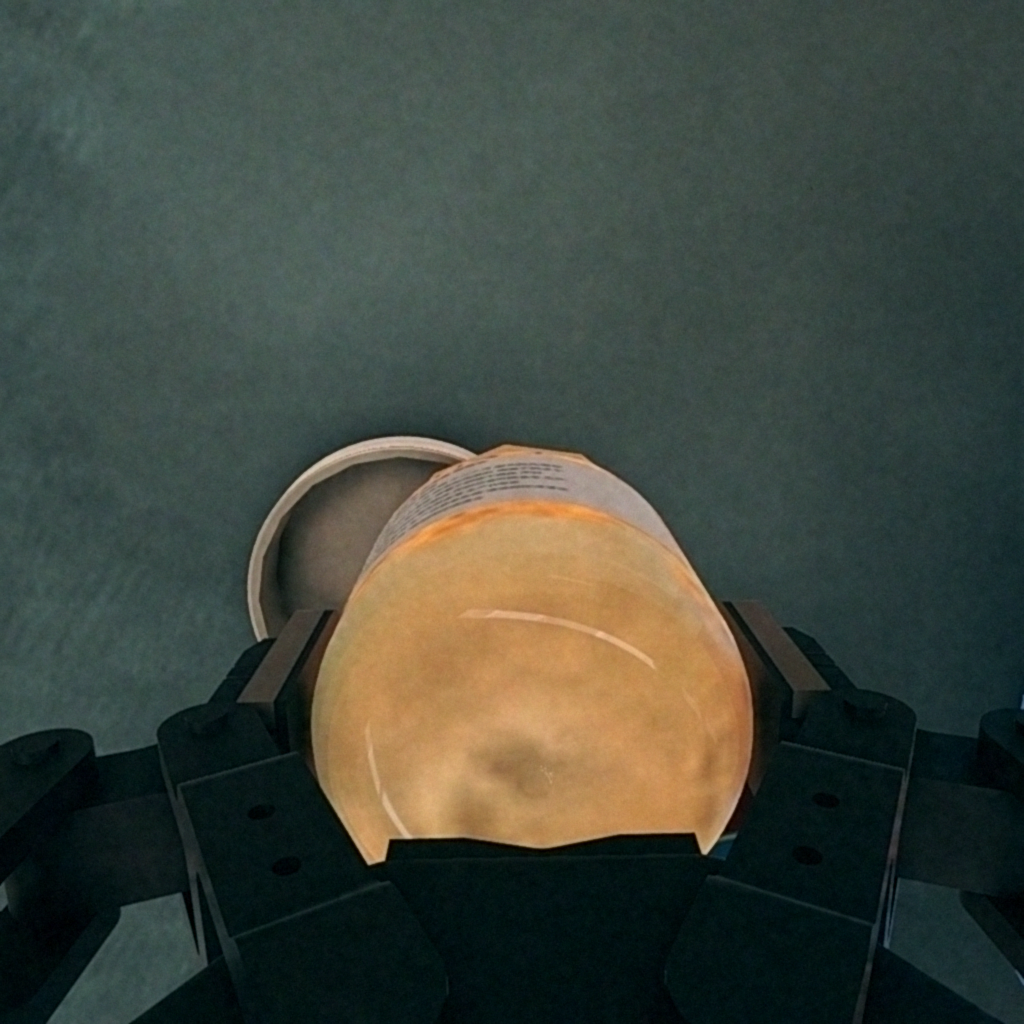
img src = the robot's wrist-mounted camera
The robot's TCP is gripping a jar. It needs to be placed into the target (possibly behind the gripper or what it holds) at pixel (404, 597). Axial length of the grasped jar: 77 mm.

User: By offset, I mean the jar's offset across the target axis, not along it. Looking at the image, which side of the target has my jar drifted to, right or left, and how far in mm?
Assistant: Right, 27 mm

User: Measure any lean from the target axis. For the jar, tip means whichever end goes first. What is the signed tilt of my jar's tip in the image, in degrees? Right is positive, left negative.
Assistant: 4°

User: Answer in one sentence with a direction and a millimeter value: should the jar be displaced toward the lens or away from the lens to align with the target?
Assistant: It should be displaced 3 mm away from the lens.

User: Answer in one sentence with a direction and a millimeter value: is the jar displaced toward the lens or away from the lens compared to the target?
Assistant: It is displaced 3 mm toward the lens.

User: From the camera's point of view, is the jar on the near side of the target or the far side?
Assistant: The near side.
